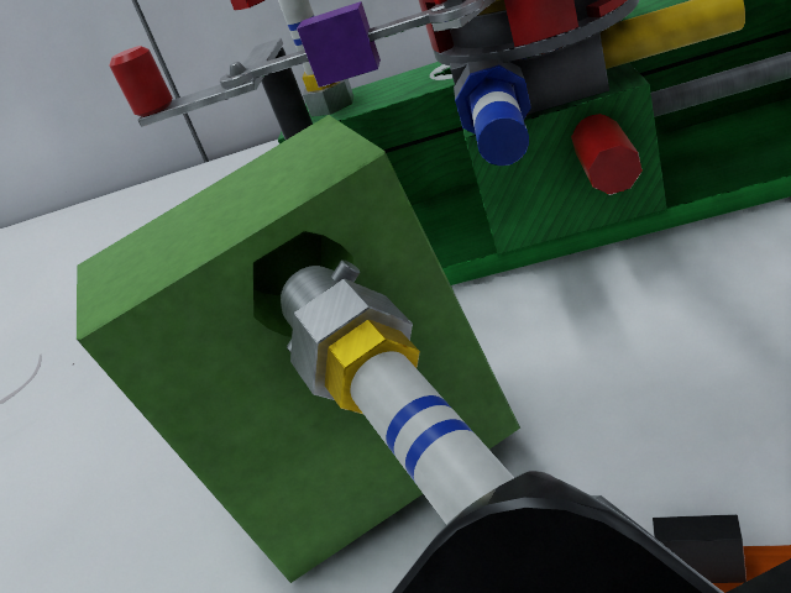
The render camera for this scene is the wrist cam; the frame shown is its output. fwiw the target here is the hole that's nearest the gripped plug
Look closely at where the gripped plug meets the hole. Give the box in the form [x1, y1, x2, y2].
[110, 180, 500, 570]
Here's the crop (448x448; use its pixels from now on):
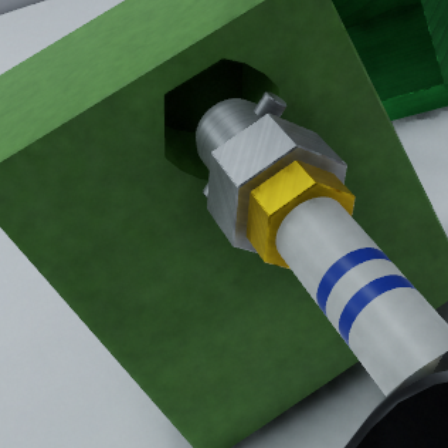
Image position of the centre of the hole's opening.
(222, 122)
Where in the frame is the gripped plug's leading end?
(228, 128)
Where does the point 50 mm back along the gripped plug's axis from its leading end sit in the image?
(353, 281)
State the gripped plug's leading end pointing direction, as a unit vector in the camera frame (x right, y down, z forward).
[-0.49, -0.50, 0.72]
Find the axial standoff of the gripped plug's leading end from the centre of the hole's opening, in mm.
3.2 mm
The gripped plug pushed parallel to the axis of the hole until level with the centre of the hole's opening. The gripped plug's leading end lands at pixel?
(224, 122)
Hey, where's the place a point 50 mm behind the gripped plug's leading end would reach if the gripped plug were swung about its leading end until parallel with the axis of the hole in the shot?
(312, 254)
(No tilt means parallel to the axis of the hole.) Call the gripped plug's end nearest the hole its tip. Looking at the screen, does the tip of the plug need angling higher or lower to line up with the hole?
Lower
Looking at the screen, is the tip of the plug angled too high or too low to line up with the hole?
Too high
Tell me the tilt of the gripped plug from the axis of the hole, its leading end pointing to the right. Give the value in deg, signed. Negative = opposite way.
-8
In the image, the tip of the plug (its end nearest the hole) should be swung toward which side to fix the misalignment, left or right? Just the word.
right
